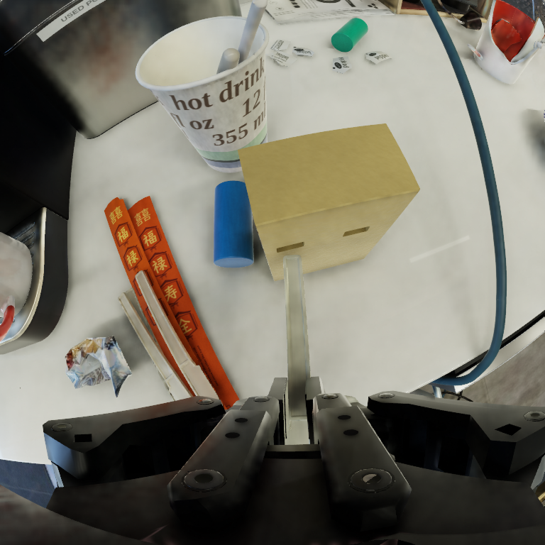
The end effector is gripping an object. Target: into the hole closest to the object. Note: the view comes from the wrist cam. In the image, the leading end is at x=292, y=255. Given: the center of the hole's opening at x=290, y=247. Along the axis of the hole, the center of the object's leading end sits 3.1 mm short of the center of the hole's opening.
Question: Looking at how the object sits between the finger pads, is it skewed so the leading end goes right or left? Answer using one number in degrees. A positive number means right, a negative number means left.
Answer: -1
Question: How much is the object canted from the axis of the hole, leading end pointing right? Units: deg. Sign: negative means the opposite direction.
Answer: 11
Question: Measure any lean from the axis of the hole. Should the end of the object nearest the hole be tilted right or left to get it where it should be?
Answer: left
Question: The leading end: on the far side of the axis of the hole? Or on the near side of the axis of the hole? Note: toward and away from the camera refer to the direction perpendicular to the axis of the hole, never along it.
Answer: far side
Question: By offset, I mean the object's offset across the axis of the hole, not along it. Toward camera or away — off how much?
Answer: 4.8 mm away from the camera.
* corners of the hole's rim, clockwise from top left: x=276, y=248, x=304, y=241, x=303, y=246, x=277, y=252
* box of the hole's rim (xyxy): [276, 241, 304, 252]
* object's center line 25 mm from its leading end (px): x=295, y=303
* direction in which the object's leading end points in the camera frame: [-0.05, -0.97, 0.23]
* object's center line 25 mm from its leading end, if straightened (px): x=304, y=302
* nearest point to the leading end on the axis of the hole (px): x=292, y=253
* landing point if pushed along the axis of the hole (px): x=290, y=250
